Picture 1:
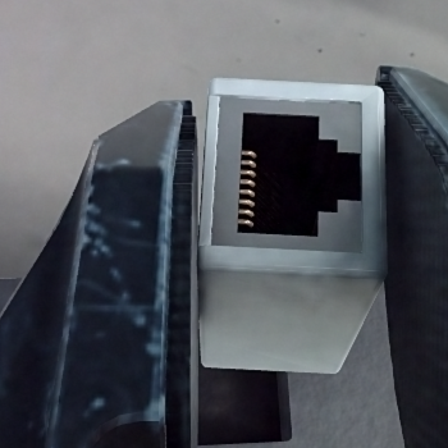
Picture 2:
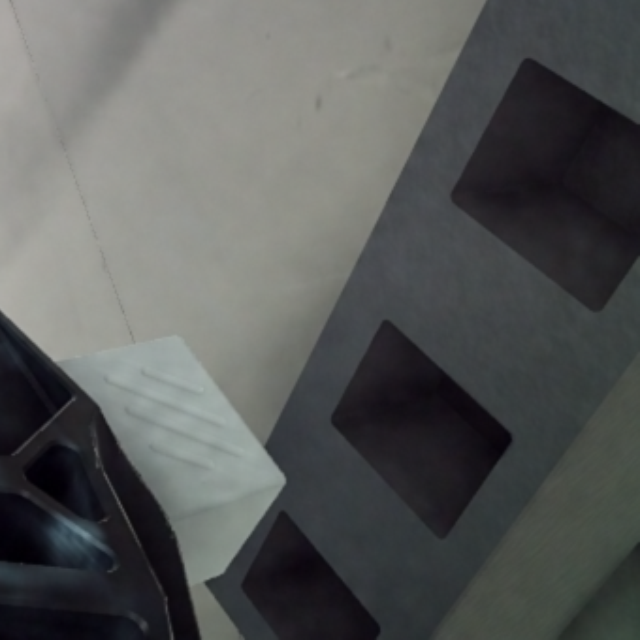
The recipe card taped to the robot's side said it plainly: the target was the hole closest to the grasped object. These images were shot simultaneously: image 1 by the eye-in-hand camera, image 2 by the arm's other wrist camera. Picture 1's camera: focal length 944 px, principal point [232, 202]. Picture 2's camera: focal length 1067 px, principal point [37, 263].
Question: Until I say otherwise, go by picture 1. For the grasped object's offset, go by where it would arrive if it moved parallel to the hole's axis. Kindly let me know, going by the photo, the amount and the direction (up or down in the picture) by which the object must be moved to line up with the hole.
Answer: Down, 1.5 mm
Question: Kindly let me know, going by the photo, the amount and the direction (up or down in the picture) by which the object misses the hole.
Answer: Up, 1.5 mm
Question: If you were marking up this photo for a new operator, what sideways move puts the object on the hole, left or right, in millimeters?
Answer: Left, 4.8 mm
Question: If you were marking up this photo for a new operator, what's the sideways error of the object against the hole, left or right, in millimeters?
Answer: Right, 4.8 mm
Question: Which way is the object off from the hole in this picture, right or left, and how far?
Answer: Right, 4.8 mm
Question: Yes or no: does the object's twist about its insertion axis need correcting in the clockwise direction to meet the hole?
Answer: No
